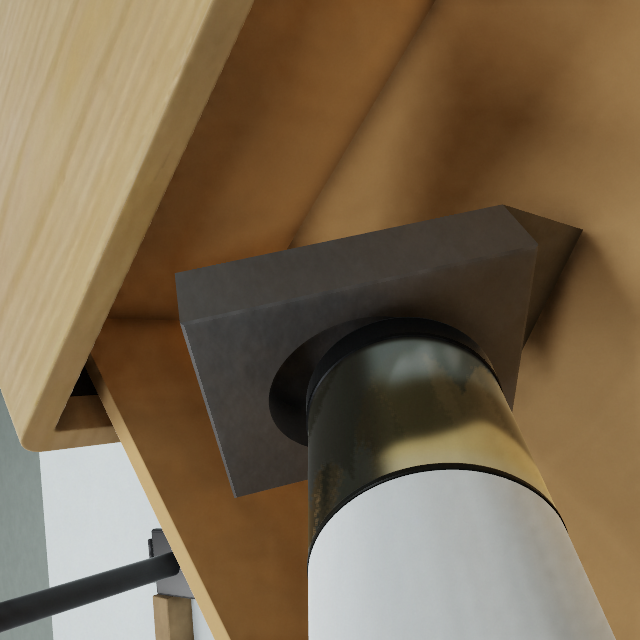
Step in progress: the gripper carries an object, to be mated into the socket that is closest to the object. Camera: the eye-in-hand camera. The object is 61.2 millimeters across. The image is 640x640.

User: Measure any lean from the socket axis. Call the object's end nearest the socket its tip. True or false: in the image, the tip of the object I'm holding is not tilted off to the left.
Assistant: True
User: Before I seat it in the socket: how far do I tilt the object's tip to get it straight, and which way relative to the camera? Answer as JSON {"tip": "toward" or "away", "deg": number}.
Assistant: {"tip": "toward", "deg": 16}
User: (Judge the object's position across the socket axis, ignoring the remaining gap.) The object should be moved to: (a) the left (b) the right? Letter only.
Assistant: a
